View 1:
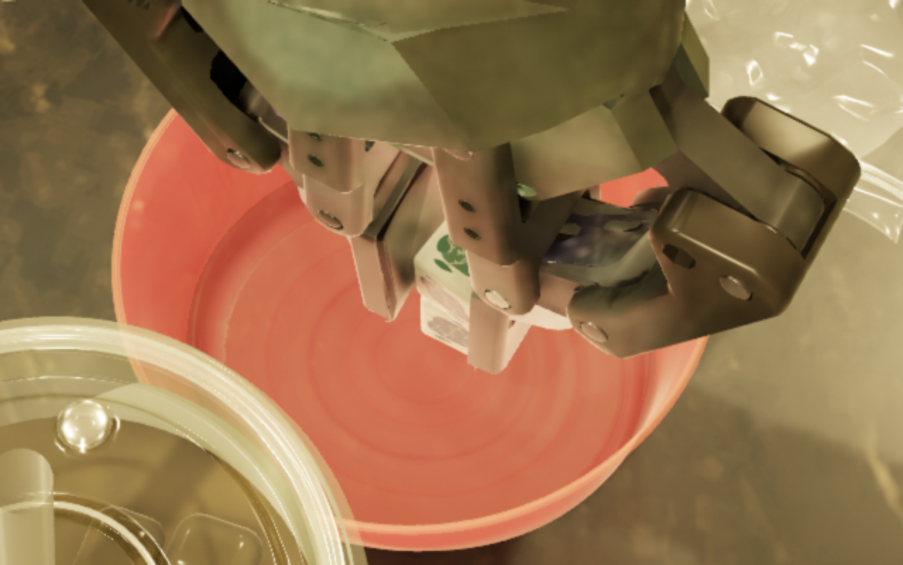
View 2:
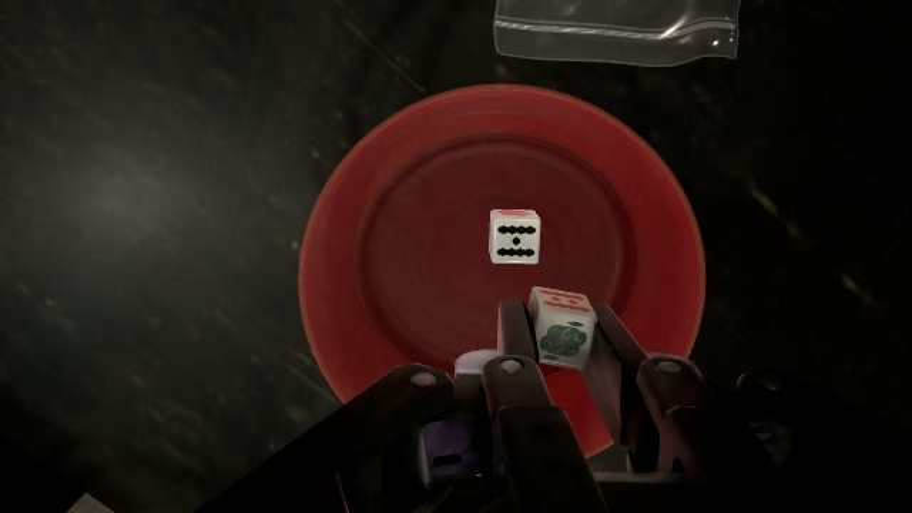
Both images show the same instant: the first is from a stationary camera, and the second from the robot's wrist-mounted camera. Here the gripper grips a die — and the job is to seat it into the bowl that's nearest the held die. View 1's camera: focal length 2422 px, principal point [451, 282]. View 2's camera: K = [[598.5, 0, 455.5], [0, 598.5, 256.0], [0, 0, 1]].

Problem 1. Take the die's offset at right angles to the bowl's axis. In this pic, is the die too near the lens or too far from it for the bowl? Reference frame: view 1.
Too near

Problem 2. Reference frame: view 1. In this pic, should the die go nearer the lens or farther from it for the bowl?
Farther

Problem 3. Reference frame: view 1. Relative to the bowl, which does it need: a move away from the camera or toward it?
away

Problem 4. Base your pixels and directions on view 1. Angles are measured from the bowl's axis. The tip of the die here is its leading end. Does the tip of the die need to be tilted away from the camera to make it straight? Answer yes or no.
no

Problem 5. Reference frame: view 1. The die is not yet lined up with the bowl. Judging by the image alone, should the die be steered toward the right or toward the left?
Toward the left

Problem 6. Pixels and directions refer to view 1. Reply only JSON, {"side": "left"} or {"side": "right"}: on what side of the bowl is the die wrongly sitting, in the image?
{"side": "right"}

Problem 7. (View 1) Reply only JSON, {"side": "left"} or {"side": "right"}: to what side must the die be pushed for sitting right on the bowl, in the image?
{"side": "left"}
